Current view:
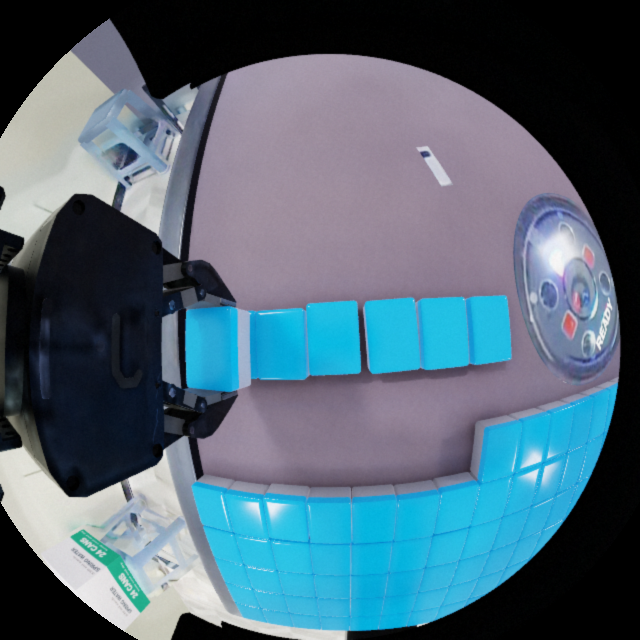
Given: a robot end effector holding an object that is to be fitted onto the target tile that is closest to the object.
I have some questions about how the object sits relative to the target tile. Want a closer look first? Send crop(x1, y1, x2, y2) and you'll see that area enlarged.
crop(160, 280, 290, 410)
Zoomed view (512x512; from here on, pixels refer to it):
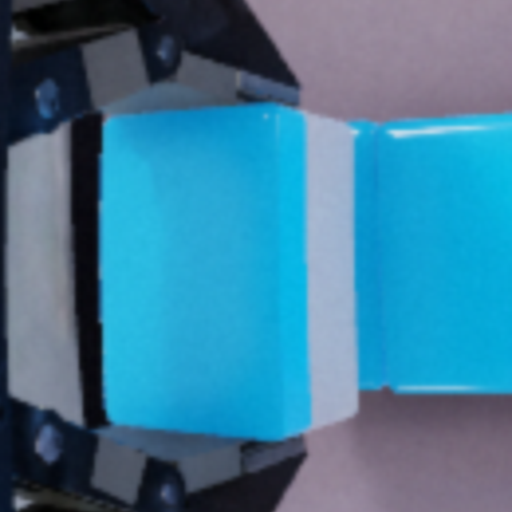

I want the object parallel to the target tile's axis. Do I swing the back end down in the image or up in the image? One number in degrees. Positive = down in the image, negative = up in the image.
+1

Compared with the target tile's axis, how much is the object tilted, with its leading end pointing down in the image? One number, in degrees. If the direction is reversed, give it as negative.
+1

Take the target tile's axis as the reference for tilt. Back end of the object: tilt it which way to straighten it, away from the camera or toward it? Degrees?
Toward the camera, 4°

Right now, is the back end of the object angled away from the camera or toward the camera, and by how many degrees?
Away from the camera, 4 degrees

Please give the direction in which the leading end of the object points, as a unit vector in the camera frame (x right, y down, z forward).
[0.19, 0.09, 0.98]

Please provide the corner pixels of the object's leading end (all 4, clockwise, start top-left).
[189, 133], [356, 122], [362, 417], [193, 404]

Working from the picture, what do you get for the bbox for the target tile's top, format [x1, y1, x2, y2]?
[207, 119, 382, 392]

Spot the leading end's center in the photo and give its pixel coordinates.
[268, 269]

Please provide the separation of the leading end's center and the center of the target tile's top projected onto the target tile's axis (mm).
13 mm

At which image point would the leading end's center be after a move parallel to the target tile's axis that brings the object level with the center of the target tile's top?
[298, 267]

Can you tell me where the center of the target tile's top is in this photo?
[289, 257]

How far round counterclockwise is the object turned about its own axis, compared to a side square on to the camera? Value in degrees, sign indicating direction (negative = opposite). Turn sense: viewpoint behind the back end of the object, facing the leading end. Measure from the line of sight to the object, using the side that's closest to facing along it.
-1

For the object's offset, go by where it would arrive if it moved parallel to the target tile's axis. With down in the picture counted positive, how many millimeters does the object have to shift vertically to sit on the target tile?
-2 mm

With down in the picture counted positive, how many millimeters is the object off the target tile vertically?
2 mm

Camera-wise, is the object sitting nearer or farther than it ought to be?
nearer

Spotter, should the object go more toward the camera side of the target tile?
No

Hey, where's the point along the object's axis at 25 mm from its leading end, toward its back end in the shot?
[187, 271]

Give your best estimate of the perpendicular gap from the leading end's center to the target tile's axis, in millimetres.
3 mm
